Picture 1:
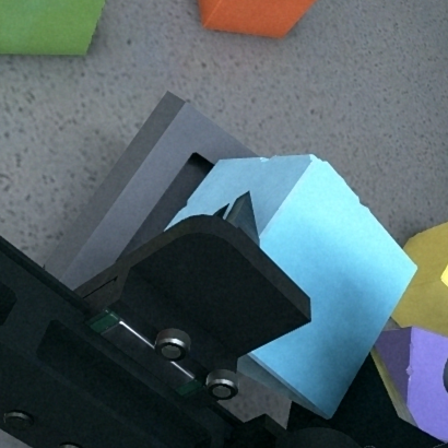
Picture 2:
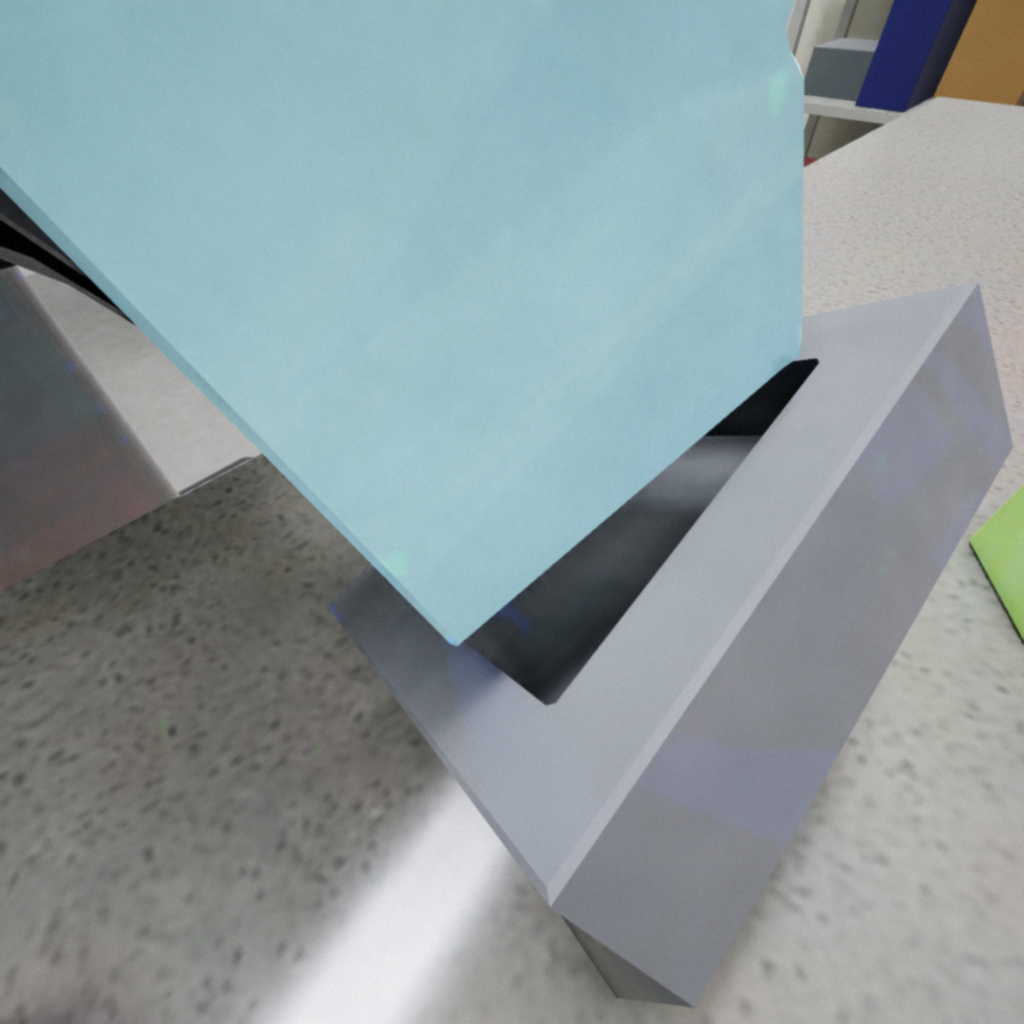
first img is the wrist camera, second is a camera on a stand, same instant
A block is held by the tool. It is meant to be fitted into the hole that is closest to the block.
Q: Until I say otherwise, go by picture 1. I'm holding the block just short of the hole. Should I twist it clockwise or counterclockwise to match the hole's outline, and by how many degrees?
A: Counterclockwise, 11 degrees.
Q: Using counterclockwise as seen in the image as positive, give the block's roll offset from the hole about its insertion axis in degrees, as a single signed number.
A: -11
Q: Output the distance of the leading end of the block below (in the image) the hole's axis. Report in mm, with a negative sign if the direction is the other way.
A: -2.3
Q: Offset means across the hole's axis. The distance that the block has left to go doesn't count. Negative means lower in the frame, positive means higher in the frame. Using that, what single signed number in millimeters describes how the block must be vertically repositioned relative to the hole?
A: -2.3 mm
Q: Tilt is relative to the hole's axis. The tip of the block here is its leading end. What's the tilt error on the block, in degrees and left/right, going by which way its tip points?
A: 12° left
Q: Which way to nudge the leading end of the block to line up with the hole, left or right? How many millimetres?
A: 1.5 mm left
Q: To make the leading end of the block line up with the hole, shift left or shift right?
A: left
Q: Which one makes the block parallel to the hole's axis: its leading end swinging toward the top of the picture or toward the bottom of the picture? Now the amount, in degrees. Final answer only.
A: 15 degrees up
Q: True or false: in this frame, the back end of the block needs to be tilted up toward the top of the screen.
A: False
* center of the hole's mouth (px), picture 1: (207, 252)
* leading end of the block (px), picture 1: (224, 263)
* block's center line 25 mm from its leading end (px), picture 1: (262, 273)
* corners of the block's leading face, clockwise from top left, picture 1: (219, 157), (308, 248), (229, 366), (122, 282)
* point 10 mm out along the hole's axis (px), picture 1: (215, 263)
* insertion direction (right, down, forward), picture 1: [-0.39, -0.33, 0.86]
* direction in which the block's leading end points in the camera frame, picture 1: [-0.56, -0.04, 0.83]
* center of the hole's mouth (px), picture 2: (559, 489)
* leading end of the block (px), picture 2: (514, 411)
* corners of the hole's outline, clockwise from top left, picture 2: (563, 391), (823, 357), (550, 709), (382, 578)
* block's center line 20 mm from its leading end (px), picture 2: (455, 290)
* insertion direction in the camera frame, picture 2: [0.57, 0.70, 0.43]
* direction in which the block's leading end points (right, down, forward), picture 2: [0.37, 0.63, 0.69]
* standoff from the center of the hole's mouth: 16.3 mm
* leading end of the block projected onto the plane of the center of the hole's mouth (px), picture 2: (570, 489)
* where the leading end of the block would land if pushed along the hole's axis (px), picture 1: (211, 246)
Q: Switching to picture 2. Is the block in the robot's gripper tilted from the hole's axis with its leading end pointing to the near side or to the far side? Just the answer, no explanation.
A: far side
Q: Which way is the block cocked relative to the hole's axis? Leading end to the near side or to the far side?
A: far side
